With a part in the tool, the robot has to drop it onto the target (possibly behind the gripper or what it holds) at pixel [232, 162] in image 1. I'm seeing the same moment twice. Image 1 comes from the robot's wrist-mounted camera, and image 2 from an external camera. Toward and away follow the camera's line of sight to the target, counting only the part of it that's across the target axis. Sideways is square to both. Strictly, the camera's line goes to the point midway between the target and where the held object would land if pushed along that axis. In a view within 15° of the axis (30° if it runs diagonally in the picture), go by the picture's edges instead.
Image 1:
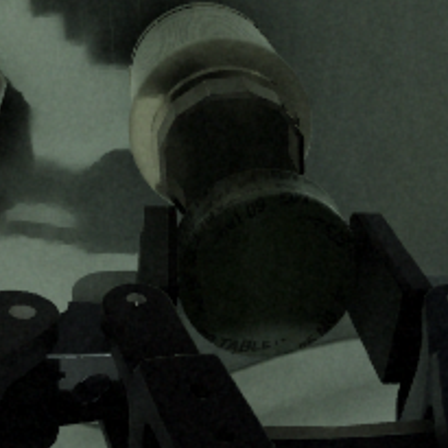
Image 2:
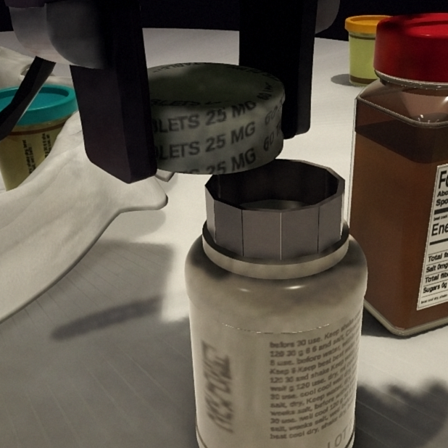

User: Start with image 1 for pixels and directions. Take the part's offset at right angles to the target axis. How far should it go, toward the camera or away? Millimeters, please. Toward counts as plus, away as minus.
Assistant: +19.8 mm

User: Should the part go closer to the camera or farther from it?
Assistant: Closer

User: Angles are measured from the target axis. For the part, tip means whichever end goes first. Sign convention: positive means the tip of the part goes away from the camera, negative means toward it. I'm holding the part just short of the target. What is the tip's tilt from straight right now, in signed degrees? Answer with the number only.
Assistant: 3

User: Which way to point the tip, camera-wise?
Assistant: Toward the camera.
